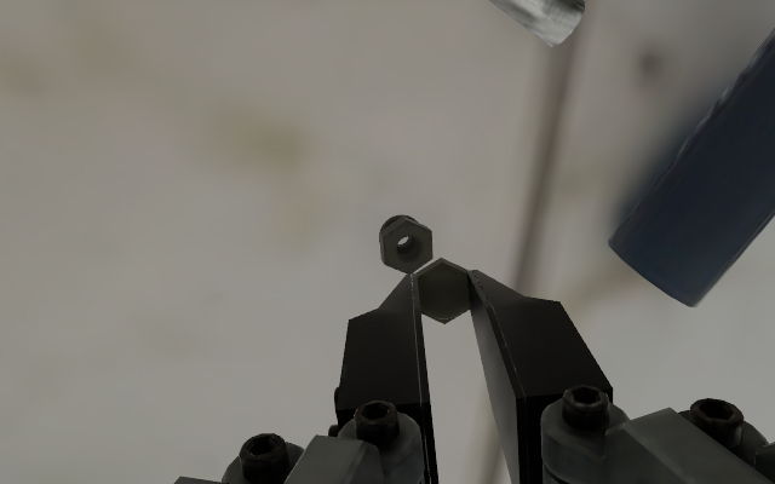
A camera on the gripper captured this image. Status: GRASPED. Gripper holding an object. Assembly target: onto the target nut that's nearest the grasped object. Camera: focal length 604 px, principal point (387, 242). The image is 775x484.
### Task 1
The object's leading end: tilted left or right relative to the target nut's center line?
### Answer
right
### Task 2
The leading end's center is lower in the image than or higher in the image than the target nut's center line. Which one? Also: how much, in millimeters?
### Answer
0 mm
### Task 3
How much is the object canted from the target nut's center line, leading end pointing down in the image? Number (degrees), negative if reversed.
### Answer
-1
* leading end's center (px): (442, 287)
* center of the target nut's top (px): (409, 248)
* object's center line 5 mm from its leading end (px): (443, 295)
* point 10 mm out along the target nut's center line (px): (418, 259)
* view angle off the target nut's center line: 22 degrees
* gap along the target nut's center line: 30 mm
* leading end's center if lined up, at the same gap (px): (442, 286)
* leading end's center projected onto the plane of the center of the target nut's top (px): (409, 249)
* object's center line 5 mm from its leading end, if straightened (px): (448, 294)
